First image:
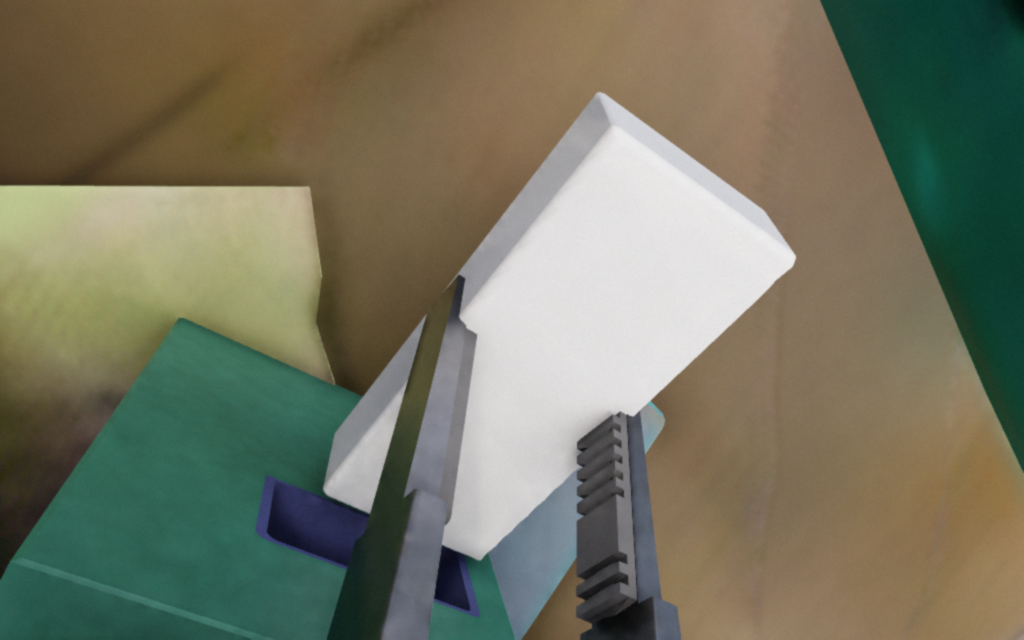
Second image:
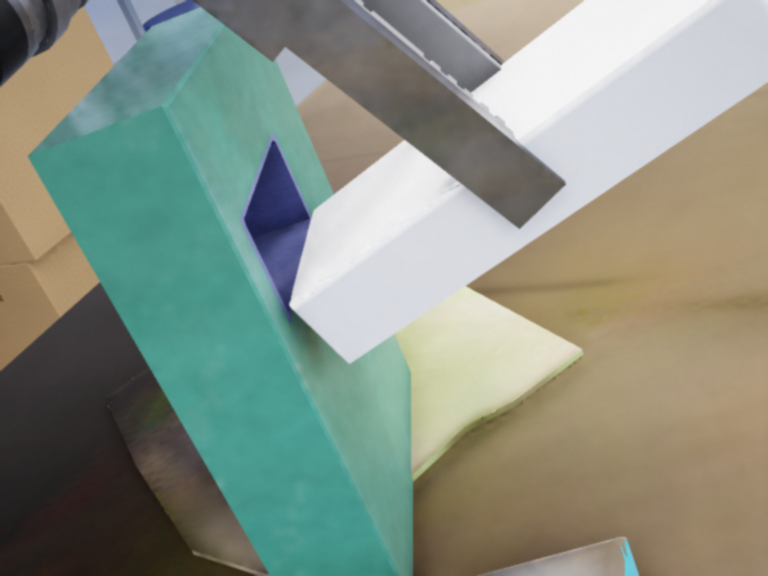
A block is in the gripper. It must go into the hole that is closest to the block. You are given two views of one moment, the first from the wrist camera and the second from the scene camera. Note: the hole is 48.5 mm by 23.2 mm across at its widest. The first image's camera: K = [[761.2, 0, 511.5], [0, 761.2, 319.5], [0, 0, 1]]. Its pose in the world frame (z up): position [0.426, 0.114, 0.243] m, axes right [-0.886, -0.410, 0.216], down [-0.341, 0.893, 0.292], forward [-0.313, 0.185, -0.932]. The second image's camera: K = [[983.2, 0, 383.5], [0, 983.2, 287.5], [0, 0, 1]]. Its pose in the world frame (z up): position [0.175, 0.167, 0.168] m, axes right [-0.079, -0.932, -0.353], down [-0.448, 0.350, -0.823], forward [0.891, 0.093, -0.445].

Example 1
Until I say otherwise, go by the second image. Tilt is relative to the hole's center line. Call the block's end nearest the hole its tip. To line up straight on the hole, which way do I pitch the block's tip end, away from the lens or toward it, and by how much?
Toward the lens, 10°
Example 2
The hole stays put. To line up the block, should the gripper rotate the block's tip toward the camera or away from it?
Rotate the tip 10° toward the camera.
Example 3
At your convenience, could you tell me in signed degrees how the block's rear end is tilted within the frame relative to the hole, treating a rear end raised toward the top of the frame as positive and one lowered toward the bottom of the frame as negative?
+17°
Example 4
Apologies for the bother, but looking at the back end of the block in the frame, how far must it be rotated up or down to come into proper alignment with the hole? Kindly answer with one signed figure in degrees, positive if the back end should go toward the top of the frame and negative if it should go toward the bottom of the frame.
-17°
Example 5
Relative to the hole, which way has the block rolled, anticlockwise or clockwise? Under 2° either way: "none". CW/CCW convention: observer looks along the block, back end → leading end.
none
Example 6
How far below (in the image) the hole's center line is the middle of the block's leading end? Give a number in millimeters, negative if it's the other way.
17.0
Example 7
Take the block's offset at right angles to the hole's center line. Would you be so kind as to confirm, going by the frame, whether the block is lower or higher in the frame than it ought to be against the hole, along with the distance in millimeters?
Lower, 17.0 mm
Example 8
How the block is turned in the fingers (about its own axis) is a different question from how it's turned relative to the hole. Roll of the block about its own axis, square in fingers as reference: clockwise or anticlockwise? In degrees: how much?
Anticlockwise, 1°
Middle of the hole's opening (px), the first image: [371, 545]
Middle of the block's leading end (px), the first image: [405, 501]
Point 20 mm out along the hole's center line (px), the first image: [414, 473]
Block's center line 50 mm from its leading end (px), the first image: [523, 368]
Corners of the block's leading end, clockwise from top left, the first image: [331, 438], [478, 504], [479, 563], [318, 497]
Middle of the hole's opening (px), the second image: [280, 219]
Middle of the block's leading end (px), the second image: [327, 282]
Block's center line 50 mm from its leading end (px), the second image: [504, 152]
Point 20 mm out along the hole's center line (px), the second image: [362, 191]
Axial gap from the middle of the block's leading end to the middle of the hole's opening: 5.7 mm
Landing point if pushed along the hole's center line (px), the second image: [304, 290]
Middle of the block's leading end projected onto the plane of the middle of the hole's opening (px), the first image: [394, 519]
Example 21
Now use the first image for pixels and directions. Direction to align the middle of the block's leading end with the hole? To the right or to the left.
Left
